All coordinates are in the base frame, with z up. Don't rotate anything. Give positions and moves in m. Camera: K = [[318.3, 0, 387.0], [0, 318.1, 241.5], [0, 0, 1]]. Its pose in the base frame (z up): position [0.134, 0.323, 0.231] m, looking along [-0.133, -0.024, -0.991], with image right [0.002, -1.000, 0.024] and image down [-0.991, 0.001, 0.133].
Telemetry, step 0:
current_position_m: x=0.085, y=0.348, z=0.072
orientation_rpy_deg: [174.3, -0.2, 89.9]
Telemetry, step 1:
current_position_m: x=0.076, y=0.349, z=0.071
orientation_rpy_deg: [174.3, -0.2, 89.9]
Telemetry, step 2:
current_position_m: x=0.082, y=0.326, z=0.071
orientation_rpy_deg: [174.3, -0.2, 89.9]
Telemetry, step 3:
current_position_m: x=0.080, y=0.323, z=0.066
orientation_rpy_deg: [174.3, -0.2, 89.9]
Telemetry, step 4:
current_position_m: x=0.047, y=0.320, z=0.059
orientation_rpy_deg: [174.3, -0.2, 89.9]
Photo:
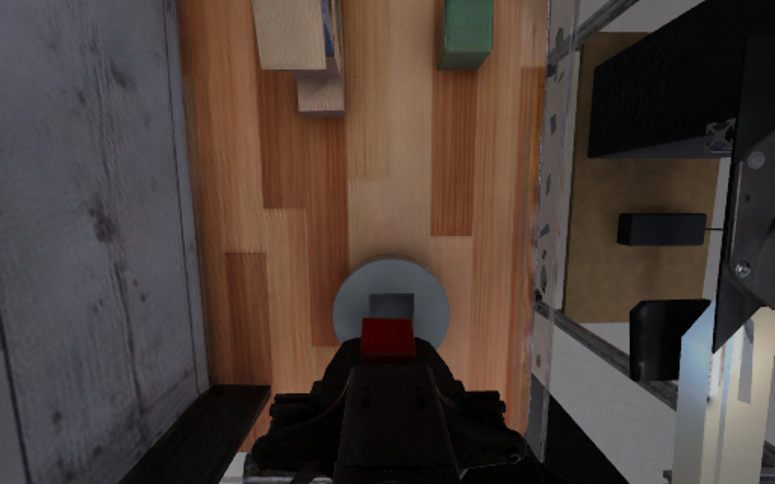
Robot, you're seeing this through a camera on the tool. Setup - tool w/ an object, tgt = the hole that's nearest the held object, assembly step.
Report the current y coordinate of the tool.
0.320

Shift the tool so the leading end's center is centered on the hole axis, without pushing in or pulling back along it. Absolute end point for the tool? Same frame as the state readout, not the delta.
x=0.049, y=0.316, z=0.059

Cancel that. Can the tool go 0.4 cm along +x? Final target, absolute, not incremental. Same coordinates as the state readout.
x=0.051, y=0.320, z=0.059
